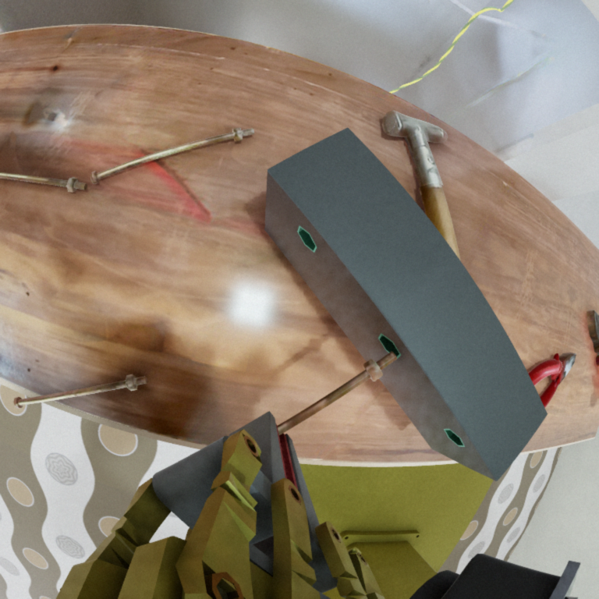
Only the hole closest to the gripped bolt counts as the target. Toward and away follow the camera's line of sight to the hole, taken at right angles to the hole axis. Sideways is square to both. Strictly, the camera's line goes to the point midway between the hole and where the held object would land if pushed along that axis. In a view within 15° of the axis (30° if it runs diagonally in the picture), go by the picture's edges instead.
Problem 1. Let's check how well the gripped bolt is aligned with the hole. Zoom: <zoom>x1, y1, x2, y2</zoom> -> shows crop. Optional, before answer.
<zoom>320, 270, 450, 400</zoom>
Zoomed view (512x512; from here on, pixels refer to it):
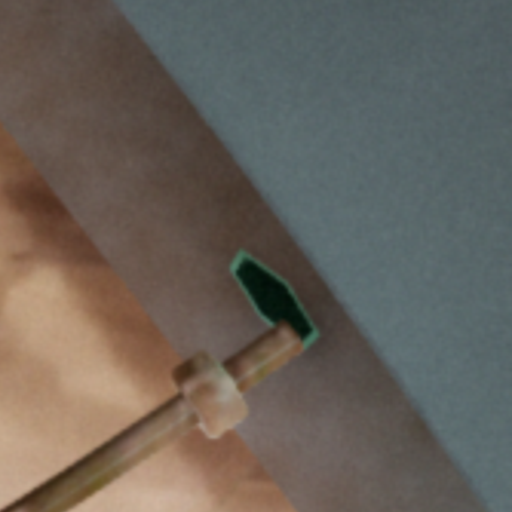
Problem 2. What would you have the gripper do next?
Tilt the gripped bolt's back end 6.4° down in the image and 5.6° towards the camera, pivoting on its leading end. Shift the gripped bolt 4.7 mm up in the image and 2.3 mm away from the camera. Then guide it straight in.
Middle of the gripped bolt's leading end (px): (292, 335)
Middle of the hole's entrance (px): (273, 300)
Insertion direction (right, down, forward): [0.78, -0.59, 0.19]
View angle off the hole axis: 71.4°
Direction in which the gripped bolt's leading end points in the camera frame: [0.84, -0.54, 0.07]
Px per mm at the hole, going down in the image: 8.1
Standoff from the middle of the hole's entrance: 1.8 mm
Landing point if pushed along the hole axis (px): (303, 325)
